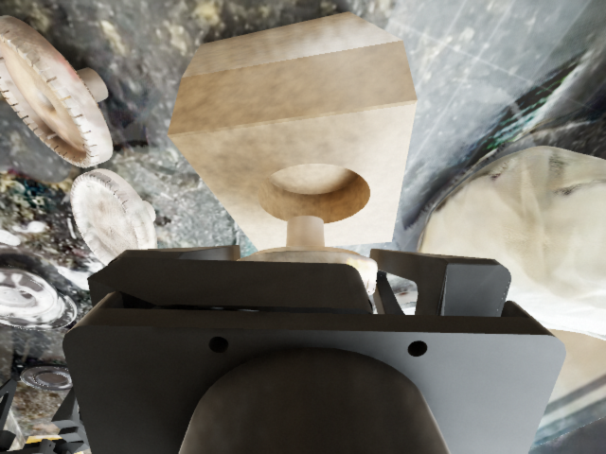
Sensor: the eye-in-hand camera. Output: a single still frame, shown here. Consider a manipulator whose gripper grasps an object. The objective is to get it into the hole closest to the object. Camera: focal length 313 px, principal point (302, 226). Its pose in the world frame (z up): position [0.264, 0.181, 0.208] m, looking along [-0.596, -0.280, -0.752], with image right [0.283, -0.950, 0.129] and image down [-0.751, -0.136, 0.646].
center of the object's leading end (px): (305, 221)
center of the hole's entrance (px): (313, 198)
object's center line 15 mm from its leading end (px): (305, 248)
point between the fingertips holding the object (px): (305, 258)
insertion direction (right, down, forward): [-0.01, -0.89, 0.45]
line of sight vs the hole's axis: 58°
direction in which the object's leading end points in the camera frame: [0.00, -0.95, 0.31]
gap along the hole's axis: 13 mm
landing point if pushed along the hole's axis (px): (305, 199)

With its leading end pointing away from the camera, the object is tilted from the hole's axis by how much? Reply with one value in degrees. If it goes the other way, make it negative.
-9

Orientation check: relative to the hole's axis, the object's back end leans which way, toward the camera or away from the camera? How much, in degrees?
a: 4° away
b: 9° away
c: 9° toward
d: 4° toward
b

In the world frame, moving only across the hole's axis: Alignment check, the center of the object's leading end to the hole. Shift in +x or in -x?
+x

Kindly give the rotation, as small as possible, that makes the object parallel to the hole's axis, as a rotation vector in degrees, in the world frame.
[-2, 9, -1]

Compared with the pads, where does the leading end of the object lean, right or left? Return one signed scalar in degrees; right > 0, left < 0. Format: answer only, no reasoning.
-1

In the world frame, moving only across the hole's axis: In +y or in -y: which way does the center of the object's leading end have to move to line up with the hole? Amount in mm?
-y, 4 mm

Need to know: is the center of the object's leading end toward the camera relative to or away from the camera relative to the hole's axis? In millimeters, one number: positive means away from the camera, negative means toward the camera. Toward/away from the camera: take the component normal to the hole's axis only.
0

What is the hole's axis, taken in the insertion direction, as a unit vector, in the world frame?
[0.40, 0.00, -0.92]
